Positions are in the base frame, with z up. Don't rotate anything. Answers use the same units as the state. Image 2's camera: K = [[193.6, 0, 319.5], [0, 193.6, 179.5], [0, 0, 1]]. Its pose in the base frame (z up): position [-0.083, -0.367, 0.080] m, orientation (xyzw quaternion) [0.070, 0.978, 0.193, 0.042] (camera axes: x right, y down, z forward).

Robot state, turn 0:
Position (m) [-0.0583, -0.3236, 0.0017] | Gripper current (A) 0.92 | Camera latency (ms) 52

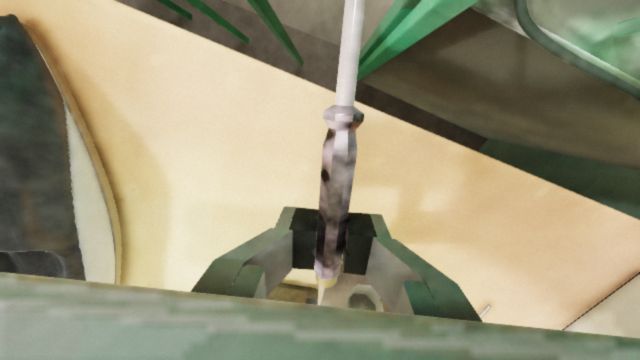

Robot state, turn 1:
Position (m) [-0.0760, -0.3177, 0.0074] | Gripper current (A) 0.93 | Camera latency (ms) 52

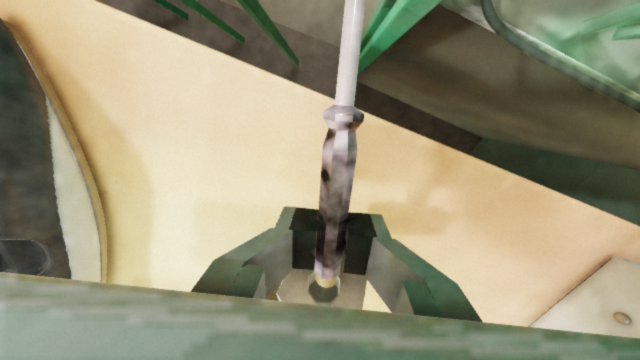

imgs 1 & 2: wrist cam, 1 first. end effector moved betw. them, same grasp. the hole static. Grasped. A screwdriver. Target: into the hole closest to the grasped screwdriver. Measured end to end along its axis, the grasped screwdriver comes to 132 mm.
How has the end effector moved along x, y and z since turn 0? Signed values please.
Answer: [-0.0177, 0.0059, 0.0057]

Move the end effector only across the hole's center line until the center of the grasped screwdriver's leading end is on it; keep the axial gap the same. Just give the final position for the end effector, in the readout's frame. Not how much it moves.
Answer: [-0.0749, -0.3172, 0.0091]
